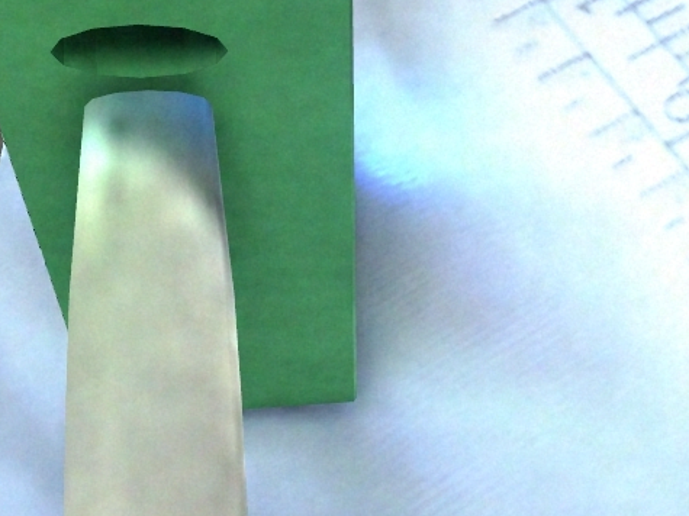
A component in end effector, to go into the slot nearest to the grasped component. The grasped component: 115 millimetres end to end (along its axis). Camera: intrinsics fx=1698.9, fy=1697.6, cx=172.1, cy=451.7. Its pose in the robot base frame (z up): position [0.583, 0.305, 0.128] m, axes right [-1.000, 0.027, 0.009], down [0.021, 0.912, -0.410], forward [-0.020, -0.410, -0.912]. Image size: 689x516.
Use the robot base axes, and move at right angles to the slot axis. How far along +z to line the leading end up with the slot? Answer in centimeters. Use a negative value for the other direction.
0.3

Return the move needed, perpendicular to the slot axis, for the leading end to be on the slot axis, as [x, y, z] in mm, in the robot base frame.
[0.6, 0.0, 3.3]

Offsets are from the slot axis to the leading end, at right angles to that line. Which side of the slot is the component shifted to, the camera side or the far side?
The far side, 3 mm.

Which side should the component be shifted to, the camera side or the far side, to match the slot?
The camera side, 3 mm.

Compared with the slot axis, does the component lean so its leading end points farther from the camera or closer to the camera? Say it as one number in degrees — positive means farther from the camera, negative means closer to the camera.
0

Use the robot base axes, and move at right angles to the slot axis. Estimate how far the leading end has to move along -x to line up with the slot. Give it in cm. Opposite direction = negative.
-0.1

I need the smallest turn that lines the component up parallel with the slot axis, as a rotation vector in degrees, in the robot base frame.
[0, 0, 0]
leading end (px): (148, 105)
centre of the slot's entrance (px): (139, 51)
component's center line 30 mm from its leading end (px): (154, 452)
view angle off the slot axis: 53°
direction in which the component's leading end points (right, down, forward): [-0.02, -0.91, 0.41]
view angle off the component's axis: 54°
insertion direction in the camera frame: [-0.03, -0.91, 0.41]
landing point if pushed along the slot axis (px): (147, 77)
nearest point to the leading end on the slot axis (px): (140, 80)
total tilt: 0°
